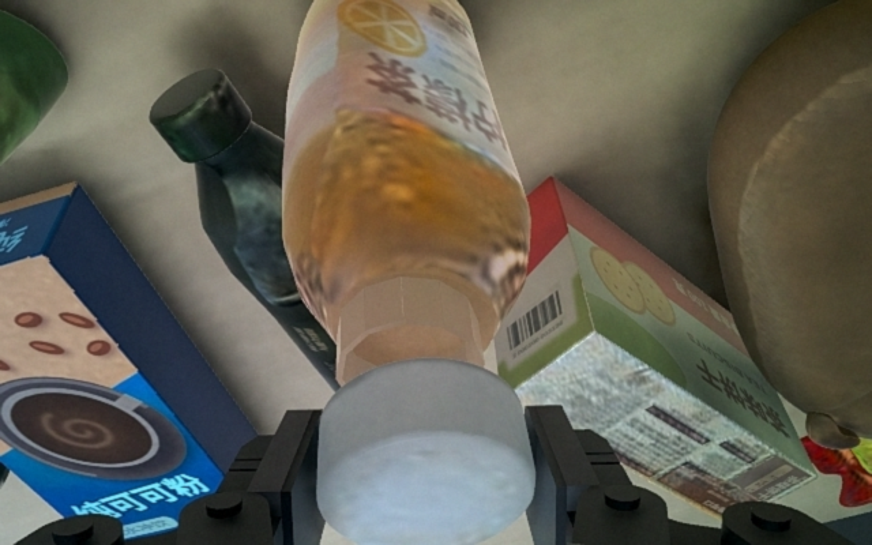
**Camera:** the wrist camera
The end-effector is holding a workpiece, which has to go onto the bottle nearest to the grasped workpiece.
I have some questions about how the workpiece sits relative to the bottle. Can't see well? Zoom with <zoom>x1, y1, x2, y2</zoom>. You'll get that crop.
<zoom>180, 70, 650, 540</zoom>
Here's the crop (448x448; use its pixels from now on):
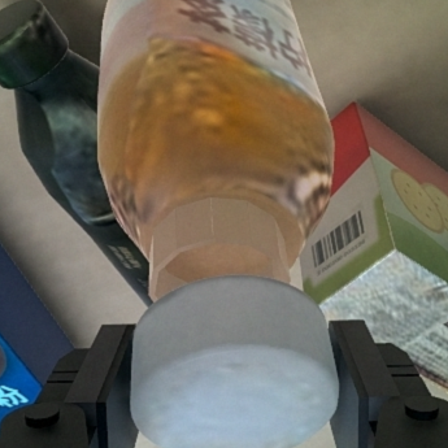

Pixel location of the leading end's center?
[230, 337]

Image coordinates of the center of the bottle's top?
[219, 288]

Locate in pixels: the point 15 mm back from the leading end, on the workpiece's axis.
[235, 403]

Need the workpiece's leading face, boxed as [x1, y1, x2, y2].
[133, 272, 326, 393]

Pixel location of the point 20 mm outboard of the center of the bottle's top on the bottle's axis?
[223, 358]

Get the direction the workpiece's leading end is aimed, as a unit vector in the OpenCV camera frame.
[-0.08, -0.67, 0.74]

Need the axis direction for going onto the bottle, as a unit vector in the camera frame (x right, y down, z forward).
[-0.06, -0.66, 0.75]

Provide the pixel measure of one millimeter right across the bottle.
4.3

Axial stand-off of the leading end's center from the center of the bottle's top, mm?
24.3 mm

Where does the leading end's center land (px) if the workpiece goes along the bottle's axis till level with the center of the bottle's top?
[224, 250]

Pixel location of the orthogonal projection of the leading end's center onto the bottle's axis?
[224, 375]

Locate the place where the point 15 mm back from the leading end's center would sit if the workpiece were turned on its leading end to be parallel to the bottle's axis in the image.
[234, 402]

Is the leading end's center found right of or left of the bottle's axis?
right

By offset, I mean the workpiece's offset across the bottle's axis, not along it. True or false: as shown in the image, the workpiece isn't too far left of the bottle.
True

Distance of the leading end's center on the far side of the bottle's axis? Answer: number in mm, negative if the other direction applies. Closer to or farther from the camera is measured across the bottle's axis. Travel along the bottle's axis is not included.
-12.6

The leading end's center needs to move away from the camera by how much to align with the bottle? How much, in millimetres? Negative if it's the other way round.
12.6

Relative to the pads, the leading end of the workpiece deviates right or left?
left
